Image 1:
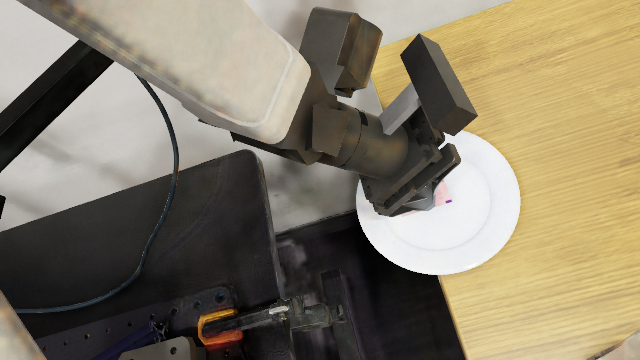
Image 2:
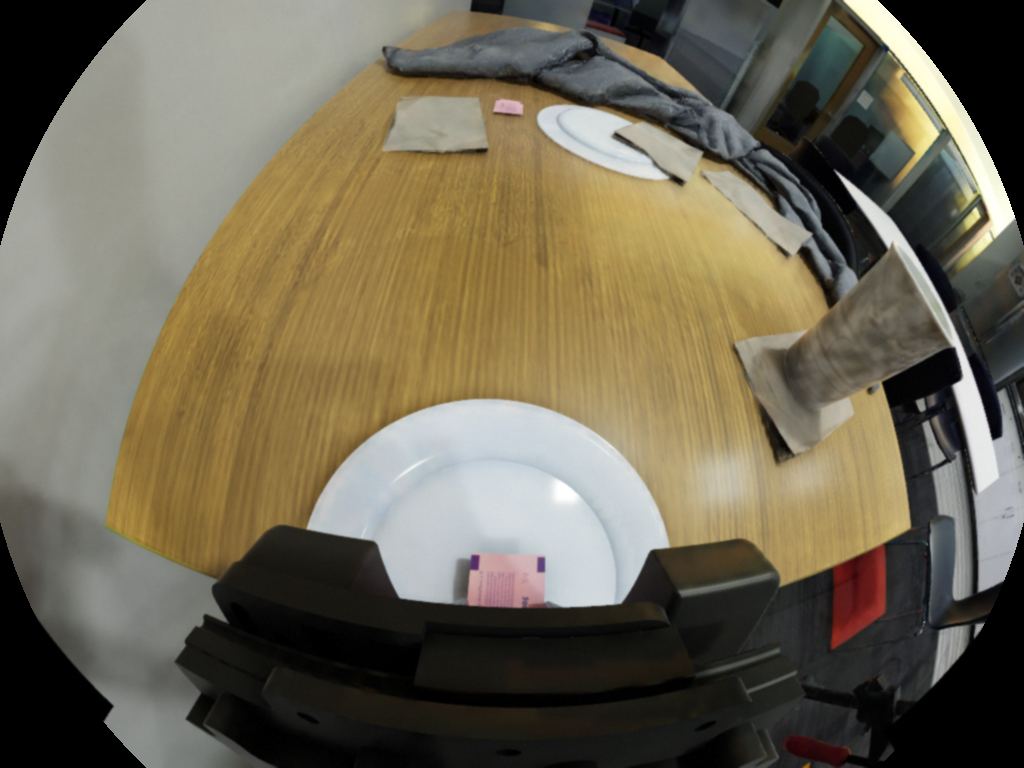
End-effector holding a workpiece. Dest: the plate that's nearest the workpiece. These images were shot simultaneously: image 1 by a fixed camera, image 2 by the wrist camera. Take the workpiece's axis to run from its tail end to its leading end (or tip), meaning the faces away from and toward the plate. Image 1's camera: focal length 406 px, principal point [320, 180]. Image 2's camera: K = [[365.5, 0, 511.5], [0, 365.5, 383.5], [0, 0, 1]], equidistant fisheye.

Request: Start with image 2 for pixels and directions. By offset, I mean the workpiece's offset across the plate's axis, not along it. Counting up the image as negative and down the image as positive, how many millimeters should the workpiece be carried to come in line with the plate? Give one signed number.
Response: -14.7 mm
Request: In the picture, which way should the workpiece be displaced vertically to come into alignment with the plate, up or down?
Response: Up
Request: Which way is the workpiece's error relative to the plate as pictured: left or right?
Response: Right
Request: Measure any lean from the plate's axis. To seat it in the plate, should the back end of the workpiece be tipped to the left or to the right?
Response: right
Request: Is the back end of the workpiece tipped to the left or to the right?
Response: left
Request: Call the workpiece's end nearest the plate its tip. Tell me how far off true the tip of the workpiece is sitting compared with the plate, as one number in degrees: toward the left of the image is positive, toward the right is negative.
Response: -9°
